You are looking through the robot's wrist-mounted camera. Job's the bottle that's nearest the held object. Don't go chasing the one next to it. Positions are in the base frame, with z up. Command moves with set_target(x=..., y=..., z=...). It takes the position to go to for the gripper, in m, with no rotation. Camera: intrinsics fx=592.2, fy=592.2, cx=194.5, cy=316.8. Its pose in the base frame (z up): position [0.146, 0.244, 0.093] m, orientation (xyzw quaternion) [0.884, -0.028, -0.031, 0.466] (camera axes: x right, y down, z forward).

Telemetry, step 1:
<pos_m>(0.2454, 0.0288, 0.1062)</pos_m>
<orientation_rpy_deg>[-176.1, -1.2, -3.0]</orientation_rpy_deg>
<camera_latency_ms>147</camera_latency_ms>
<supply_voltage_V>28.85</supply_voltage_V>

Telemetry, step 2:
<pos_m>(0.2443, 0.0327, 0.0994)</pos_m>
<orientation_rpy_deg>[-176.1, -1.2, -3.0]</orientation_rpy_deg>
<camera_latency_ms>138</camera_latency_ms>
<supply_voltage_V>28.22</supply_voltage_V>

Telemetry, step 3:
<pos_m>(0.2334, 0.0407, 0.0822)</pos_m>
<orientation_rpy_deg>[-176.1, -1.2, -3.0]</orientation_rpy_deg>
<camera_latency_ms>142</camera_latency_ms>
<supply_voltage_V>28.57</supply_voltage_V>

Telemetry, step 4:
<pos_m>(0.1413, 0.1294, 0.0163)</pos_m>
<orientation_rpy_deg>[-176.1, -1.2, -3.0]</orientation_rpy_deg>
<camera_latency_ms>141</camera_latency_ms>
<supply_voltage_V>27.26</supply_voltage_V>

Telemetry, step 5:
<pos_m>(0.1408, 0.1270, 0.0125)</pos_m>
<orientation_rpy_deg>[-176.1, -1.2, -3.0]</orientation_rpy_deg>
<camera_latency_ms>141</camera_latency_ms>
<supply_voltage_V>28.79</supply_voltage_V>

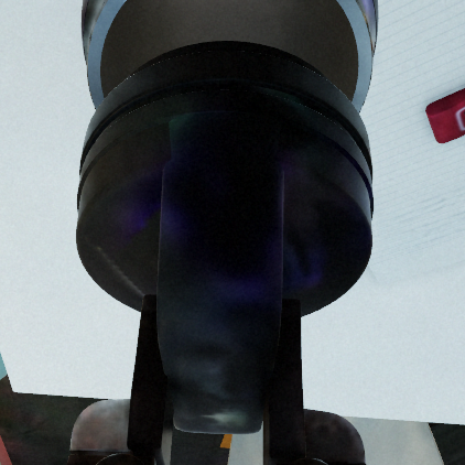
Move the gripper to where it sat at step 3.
set_target(x=0.2334, y=0.0407, z=0.0822)
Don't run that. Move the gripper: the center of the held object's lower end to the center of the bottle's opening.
set_target(x=0.1420, y=0.1390, z=0.0011)
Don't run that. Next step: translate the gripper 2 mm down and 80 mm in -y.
set_target(x=0.1408, y=0.0470, z=0.0105)
